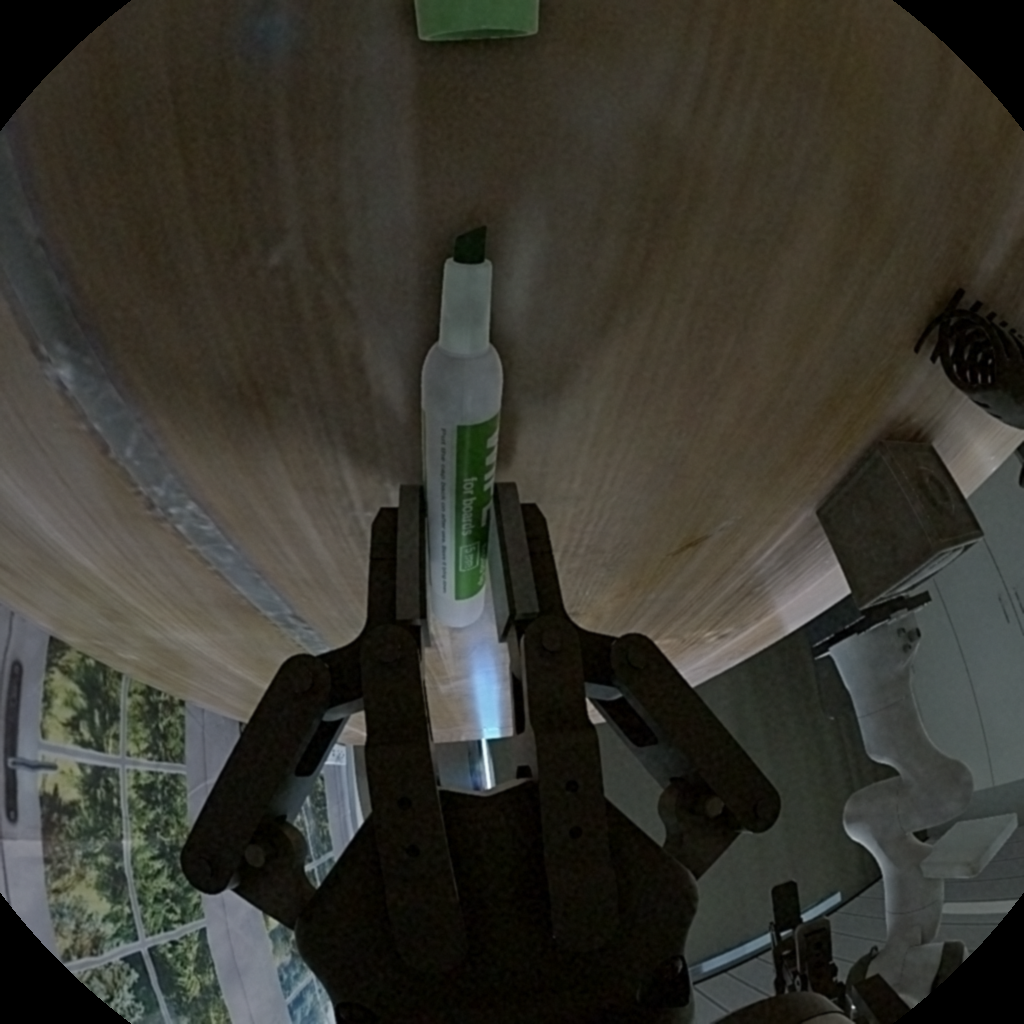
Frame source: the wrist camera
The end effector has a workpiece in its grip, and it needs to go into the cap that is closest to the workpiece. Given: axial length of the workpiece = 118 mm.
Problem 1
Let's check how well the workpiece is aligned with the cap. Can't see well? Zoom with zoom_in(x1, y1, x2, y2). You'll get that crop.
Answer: zoom_in(170, 0, 720, 550)
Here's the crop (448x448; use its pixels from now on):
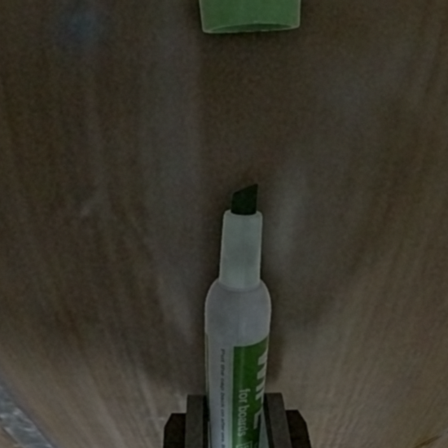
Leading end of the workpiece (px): [250, 183]
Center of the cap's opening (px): [251, 27]
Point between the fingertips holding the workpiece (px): [234, 426]
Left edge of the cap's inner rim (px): [209, 31]
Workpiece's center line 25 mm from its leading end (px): [242, 287]
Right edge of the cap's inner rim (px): [292, 26]
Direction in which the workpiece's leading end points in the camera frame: [0.10, -0.67, -0.74]
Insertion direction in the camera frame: [-0.02, -0.56, -0.83]
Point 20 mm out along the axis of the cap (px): [255, 128]
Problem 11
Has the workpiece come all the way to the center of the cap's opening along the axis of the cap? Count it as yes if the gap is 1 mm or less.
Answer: No
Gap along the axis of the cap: 32 mm
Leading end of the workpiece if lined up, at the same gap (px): [258, 185]
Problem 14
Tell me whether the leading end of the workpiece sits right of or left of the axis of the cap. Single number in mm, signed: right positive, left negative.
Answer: -2
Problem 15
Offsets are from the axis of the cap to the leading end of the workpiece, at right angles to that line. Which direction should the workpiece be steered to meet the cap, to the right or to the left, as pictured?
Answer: It should be steered to the right.
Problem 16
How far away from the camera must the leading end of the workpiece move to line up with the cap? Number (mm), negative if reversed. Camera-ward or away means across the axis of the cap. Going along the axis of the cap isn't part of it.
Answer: -2
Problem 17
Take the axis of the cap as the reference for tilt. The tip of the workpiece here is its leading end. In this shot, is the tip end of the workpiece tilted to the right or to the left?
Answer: It's tilted to the right.
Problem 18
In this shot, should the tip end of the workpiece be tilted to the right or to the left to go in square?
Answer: It should be tilted to the left.
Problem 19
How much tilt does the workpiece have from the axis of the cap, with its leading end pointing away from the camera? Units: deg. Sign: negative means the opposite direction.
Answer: 8
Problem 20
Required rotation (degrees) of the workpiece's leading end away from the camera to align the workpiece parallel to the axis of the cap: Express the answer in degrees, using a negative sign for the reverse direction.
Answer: -8
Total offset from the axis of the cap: 3 mm
